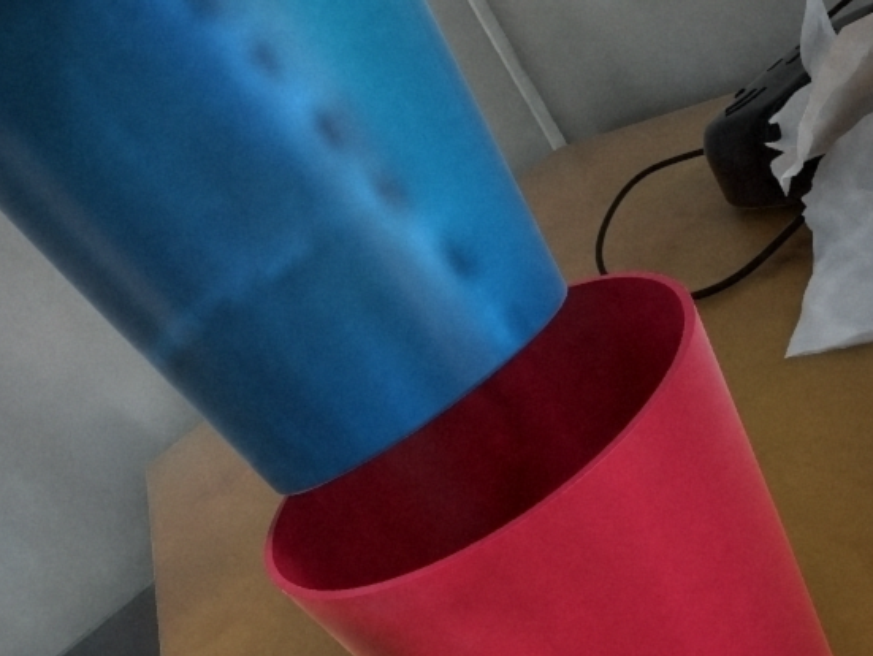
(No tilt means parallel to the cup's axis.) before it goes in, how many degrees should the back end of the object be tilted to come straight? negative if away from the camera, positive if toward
+9°

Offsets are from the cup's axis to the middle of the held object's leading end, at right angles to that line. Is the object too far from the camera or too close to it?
Too far from the camera, by 4.6 mm.

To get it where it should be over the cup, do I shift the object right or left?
right

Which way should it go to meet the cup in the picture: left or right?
Right
